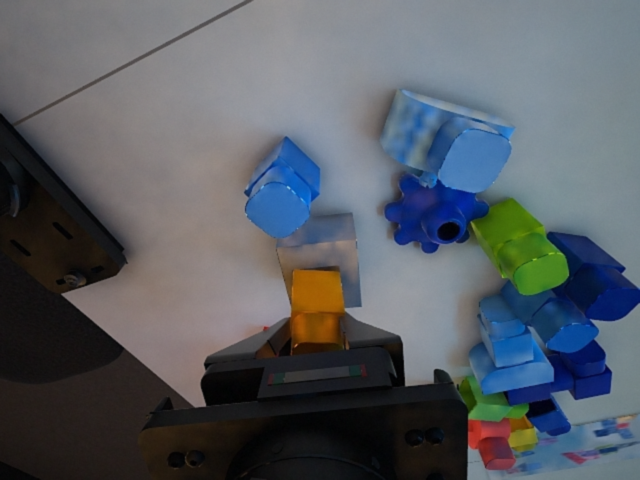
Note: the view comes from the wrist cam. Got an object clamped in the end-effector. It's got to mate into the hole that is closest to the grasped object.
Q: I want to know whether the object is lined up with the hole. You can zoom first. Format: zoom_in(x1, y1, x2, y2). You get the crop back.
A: zoom_in(250, 230, 410, 390)
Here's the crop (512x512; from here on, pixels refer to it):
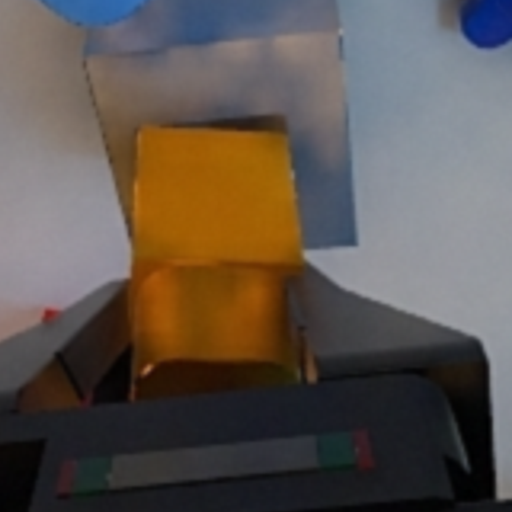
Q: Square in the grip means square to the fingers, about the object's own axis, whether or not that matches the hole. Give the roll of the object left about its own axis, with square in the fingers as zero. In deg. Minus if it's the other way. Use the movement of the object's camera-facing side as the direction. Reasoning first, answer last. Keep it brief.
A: Across its leading end, its midline runs from [136, 181] to [279, 188]
Square in the fingers, that would run from [137, 193] to [279, 176]
So it's rolled about 12° right
Answer: -12
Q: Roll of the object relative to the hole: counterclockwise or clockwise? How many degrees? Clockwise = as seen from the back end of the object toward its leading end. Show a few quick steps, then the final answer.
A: Across its leading end, its midline runs from [136, 181] to [279, 188]
Matched to the hole, that would run from [137, 193] to [279, 176]
So it's rolled about 13° clockwise
Answer: Clockwise, 13°
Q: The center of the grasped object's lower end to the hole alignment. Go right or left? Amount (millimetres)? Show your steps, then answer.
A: Leading end at [208, 185], hole at [219, 176]
Gap along the axis ≈ 2.4 mm
Pushed straight in, it lands at [208, 177]
Its miss has a component of 11.0 px left
Scale that way ≈ 4.61 px/mm
Offset = 11.0 / 4.61 = 2.4 mm
Answer: Right, 2.4 mm
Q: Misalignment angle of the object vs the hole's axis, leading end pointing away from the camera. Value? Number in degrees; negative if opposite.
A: 2
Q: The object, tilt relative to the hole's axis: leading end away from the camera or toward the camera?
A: Away
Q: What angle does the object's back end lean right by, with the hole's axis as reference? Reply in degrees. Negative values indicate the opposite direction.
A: 2
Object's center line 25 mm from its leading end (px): [210, 270]
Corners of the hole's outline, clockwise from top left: [134, 127], [285, 112], [298, 222], [159, 234]
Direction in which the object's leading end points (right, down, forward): [-0.03, -0.54, 0.84]
